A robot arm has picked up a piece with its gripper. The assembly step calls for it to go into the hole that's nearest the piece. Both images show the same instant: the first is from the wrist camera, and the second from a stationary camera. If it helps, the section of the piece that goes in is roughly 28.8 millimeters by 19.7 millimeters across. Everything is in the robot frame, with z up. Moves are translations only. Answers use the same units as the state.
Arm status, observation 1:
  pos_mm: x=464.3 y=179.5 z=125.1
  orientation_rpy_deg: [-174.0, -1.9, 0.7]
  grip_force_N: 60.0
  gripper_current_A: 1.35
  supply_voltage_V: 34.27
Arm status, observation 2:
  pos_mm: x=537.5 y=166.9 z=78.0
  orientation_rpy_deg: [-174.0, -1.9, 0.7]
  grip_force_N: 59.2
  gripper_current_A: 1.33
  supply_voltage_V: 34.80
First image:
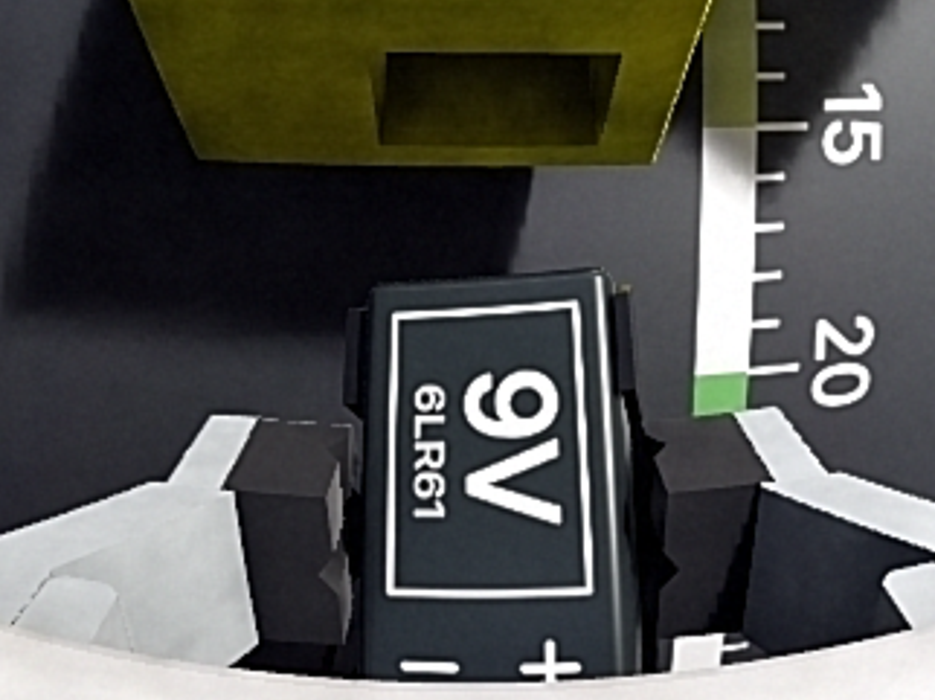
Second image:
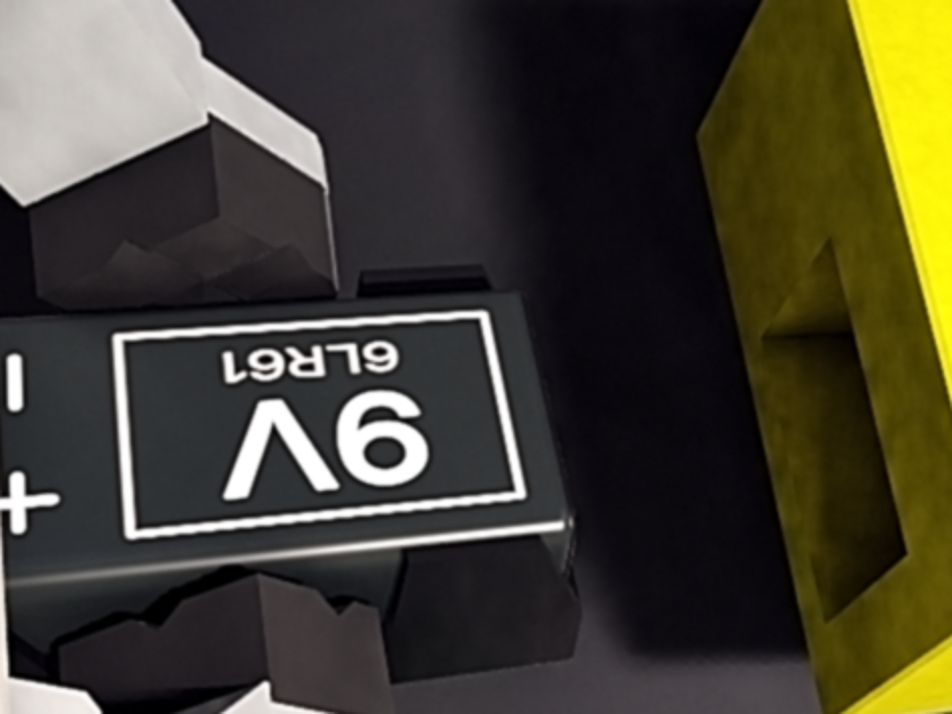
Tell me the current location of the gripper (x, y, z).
x=537.5 y=166.9 z=78.0

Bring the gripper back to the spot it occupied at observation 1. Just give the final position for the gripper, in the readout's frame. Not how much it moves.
x=464.3 y=179.5 z=125.1

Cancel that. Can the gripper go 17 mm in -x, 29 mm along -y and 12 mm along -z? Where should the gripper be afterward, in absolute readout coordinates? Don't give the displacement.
x=520.5 y=137.9 z=66.0
